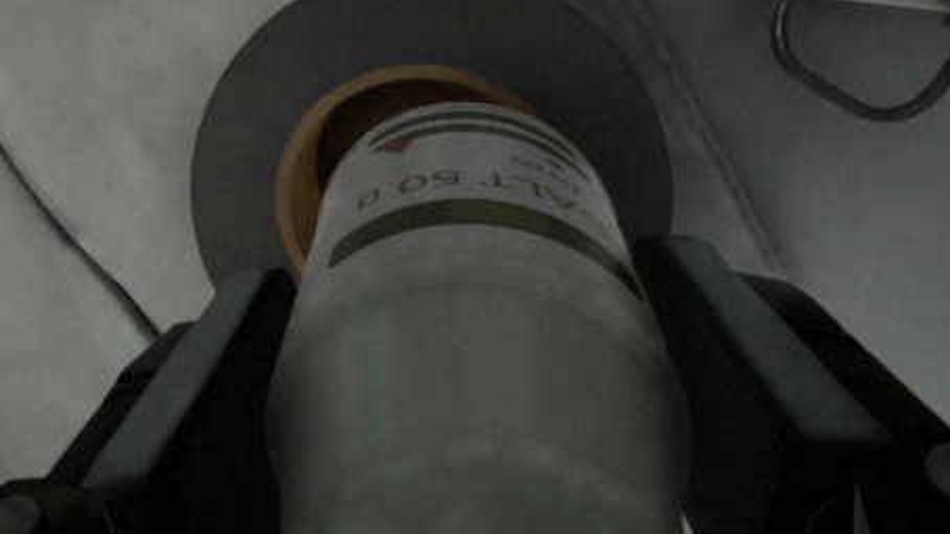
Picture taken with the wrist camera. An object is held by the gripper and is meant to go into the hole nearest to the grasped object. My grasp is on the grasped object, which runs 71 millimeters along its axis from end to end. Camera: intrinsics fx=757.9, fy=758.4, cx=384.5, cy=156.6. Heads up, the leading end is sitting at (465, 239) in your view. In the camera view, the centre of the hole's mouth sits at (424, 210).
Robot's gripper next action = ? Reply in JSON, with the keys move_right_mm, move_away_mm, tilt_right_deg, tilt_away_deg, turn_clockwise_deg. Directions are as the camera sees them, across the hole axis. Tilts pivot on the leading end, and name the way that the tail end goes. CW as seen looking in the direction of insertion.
{"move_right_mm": -7.2, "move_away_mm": 2.4, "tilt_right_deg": -1, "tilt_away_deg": -3, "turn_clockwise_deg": 0}

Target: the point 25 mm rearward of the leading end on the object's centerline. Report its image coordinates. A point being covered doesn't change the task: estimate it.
(469, 317)

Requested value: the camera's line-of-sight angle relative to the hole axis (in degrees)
18

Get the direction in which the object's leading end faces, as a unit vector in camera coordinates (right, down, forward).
[0.08, -0.28, 0.96]

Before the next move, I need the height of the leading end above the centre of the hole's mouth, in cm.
2.11

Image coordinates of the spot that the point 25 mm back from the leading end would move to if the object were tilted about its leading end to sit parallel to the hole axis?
(467, 308)

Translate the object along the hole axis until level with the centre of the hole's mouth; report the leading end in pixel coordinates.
(464, 200)

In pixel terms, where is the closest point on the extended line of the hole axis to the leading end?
(418, 251)
